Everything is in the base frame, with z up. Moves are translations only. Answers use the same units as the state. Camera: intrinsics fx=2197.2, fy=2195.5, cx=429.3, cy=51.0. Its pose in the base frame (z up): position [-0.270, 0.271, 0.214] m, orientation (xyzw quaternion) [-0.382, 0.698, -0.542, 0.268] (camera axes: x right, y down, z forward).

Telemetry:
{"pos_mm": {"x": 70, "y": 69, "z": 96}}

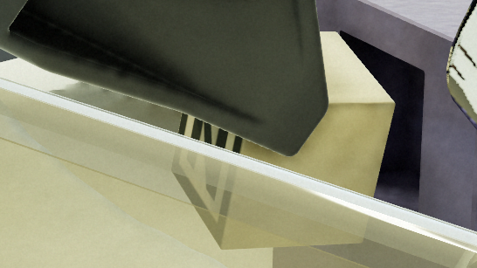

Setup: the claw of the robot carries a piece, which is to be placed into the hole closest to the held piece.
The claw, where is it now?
{"x": 70, "y": 69, "z": 96}
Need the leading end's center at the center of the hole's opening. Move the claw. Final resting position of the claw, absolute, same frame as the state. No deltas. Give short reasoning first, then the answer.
Now at {"x": 70, "y": 69, "z": 96}
Move by {"x": -2, "y": -5, "z": 1}
x: 70 - 2 = 68
y: 69 - 5 = 64
z: 96 + 1 = 97
Final answer: {"x": 68, "y": 64, "z": 97}
